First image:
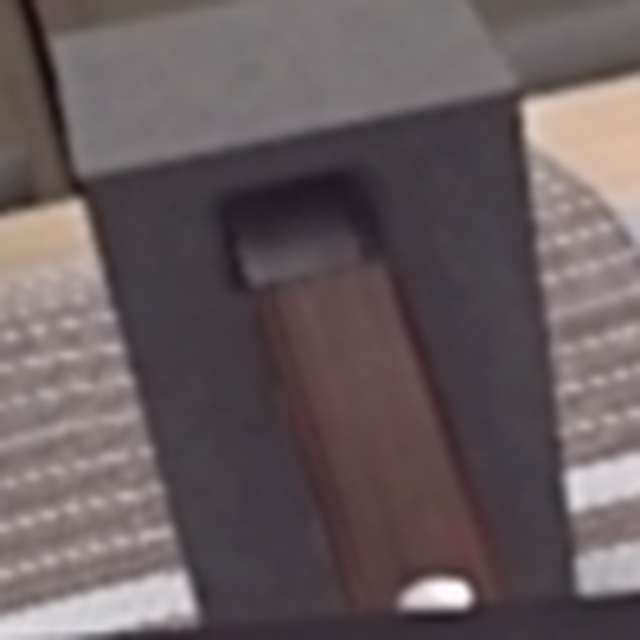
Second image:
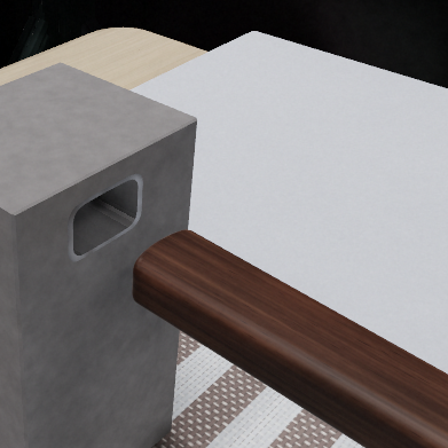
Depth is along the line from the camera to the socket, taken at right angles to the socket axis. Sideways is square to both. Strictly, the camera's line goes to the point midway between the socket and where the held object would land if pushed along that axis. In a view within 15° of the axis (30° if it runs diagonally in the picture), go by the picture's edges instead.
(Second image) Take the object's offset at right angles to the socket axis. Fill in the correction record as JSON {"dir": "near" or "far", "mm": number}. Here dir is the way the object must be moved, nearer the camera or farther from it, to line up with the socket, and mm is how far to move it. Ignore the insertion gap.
{"dir": "near", "mm": 3.2}
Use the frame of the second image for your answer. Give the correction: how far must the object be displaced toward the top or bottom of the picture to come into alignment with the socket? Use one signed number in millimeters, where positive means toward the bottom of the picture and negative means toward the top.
-2.6 mm
